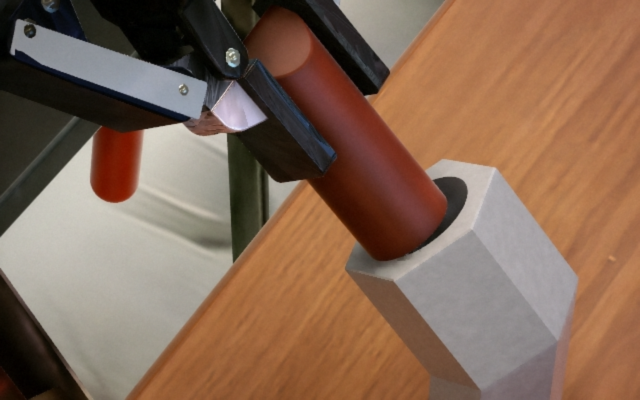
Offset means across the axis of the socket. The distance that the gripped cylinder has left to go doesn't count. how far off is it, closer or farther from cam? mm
closer, 2 mm
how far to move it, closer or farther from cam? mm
farther, 2 mm
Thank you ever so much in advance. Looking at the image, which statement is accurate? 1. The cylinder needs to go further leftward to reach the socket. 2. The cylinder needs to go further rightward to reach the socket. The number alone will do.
2
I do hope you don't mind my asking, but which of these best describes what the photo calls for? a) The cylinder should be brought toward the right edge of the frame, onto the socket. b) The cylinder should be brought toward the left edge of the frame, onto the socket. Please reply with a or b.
a
